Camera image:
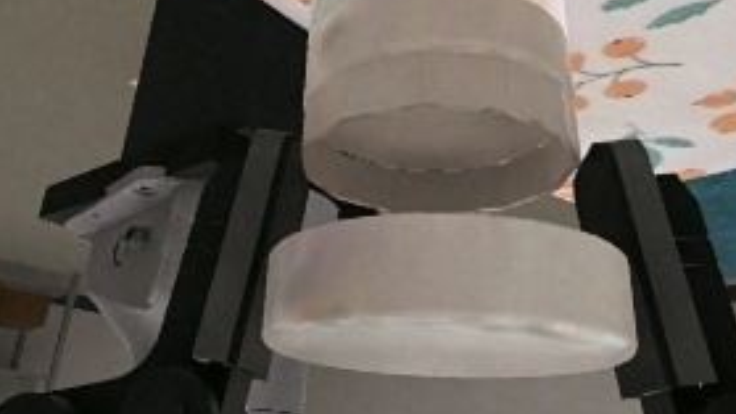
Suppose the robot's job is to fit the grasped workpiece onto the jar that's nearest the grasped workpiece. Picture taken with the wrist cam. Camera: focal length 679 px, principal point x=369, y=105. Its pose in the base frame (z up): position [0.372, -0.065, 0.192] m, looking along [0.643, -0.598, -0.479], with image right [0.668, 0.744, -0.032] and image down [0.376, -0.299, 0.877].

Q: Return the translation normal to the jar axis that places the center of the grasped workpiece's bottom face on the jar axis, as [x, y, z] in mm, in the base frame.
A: [2.3, -2.6, 0.0]

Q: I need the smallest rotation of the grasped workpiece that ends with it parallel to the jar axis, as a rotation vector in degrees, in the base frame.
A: [-1, 0, 0]

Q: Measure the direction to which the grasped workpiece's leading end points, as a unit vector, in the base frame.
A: [0.00, 0.02, -1.00]

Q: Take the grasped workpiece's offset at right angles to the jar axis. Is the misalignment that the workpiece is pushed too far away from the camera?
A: No

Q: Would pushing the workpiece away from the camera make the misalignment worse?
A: No

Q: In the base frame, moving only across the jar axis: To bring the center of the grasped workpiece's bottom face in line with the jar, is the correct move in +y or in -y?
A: -y

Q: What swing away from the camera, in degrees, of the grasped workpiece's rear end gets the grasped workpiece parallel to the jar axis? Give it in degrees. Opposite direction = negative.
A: -0.6
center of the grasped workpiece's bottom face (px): x=443, y=269
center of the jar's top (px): x=437, y=169
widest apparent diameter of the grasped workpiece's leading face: 359 px
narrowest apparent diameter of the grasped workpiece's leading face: 94 px
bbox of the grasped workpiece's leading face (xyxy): [269, 211, 627, 306]
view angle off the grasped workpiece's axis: 75.4°
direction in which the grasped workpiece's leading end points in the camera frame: [0.04, -0.88, 0.47]
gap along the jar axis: 18.6 mm
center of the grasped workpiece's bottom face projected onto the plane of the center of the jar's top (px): x=441, y=161
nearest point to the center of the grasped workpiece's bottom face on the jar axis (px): x=439, y=275
